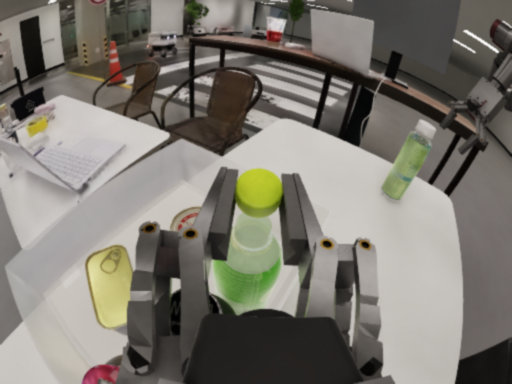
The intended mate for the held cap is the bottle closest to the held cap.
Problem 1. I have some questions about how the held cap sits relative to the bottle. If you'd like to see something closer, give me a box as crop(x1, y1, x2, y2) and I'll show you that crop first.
crop(200, 160, 310, 270)
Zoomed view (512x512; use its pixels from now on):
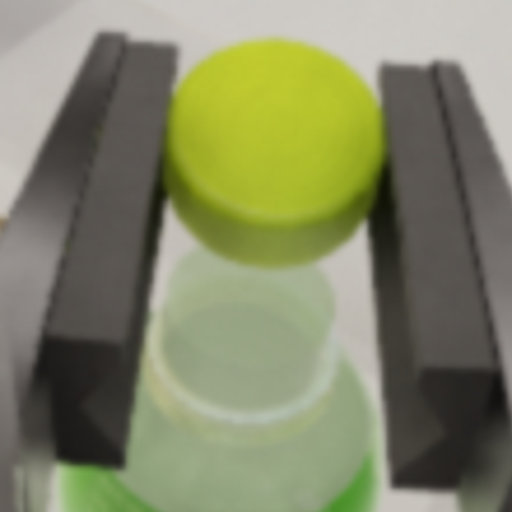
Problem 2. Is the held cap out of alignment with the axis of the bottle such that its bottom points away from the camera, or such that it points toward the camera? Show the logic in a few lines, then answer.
Bottom at (270, 171)
10 mm back along its center line: (275, 135)
If it were straight, that would be at (279, 118)
The difference has a component of 14.4 px toward the camera
At about 4.87 px/mm, that's 14.4 / 4.87 = 3.0 mm
Its tail end leans asin(3.0 / 10) = 17° that way, so its bottom points away from the camera
=> Away
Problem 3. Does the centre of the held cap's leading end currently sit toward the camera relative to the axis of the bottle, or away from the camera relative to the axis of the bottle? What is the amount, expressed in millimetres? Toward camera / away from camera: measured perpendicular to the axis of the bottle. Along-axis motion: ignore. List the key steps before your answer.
Bottom at (270, 171), bottle at (251, 297)
Gap along the axis ≈ 18.7 mm
Pushed straight on, it lands at (256, 256)
Its miss has a component of 41.2 px away from the camera
Scale that way ≈ 4.98 px/mm
Offset = 41.2 / 4.98 = 8.3 mm
=> Away, 8.3 mm
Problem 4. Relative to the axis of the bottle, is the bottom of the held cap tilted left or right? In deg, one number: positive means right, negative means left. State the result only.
1
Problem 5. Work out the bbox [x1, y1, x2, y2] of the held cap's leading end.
[163, 82, 375, 269]
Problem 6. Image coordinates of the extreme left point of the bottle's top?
(166, 283)
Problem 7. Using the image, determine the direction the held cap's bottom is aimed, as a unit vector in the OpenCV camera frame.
[-0.06, 0.50, 0.86]
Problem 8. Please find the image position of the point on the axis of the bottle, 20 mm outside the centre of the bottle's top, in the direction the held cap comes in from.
(267, 206)
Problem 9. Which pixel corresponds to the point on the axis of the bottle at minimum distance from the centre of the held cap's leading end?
(266, 212)
